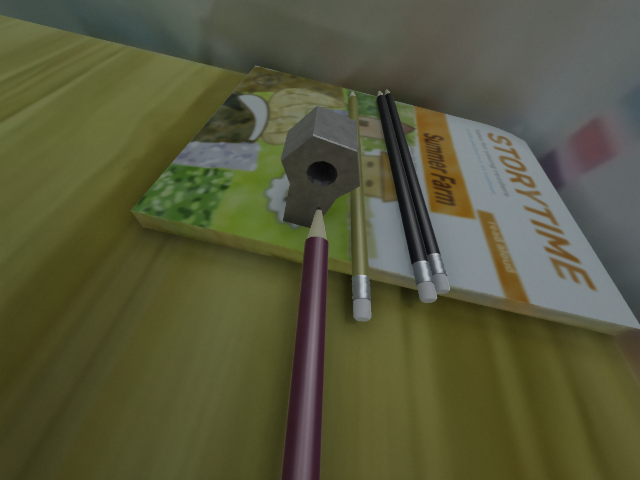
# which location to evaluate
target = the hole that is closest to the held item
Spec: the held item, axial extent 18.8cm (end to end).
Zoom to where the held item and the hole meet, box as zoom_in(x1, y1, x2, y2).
zoom_in(240, 120, 400, 280)
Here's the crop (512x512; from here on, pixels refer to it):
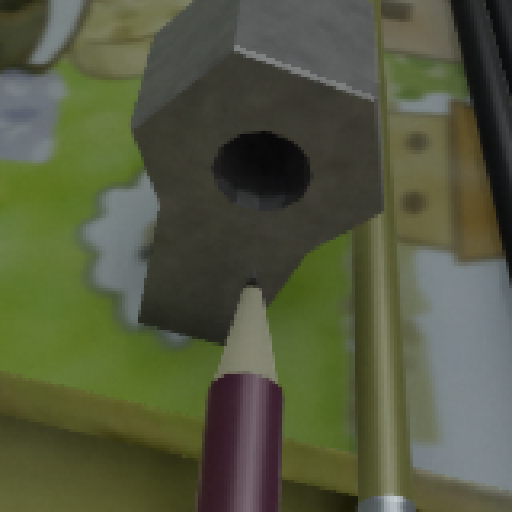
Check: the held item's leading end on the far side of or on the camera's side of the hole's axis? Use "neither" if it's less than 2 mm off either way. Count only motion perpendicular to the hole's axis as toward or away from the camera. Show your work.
Leading end at [254, 265], hole at [262, 173]
Gap along the axis ≈ 10.8 mm
Pushed straight in, it lands at [260, 198]
Its miss has a component of 24.9 px away from the camera
Scale that way ≈ 6.75 px/mm
Offset = 24.9 / 6.75 = 3.7 mm
So: far side
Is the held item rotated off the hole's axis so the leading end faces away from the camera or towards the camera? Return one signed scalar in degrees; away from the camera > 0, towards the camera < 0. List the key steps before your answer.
If it were straight, the held item would be seen about 46° from end-on
It's seen about 47° from end-on
Its rear end leans 47 - 46 = 1° away from the camera, so its leading end points towards the camera
So: -1
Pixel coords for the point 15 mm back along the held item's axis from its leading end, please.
[246, 377]
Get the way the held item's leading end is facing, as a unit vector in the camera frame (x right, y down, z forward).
[0.05, -0.83, 0.56]
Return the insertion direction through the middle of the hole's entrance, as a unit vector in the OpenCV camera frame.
[0.07, -0.82, 0.57]
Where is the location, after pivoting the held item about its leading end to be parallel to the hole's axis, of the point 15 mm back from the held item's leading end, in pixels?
[243, 375]
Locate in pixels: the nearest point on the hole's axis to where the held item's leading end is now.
[255, 240]
